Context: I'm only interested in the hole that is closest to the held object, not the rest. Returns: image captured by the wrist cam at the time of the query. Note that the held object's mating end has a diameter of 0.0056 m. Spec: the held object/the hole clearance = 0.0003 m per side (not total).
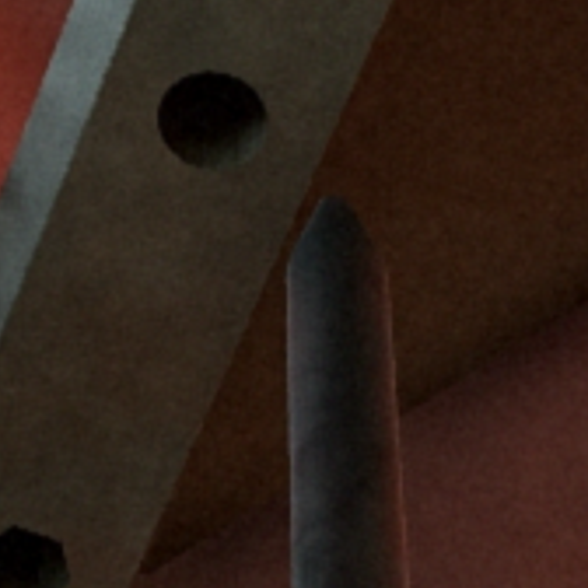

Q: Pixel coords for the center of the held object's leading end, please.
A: (334, 210)

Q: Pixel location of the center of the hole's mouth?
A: (212, 121)

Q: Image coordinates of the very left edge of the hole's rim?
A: (156, 115)

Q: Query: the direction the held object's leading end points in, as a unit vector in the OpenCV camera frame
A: [-0.09, -0.62, 0.78]

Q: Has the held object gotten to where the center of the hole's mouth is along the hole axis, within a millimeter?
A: No

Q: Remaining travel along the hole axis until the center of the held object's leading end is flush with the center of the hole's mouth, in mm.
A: 4.4 mm

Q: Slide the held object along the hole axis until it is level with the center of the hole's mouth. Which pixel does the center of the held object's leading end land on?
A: (336, 171)

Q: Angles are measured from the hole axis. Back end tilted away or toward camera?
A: toward

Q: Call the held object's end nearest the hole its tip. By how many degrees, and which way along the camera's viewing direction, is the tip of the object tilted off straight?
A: 3° away from the camera

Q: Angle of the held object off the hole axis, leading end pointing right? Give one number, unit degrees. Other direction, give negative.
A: -1

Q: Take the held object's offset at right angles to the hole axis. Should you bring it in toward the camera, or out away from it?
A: In toward the camera

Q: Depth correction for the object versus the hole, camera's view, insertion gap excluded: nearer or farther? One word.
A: nearer

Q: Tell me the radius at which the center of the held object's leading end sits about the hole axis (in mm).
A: 7.6 mm
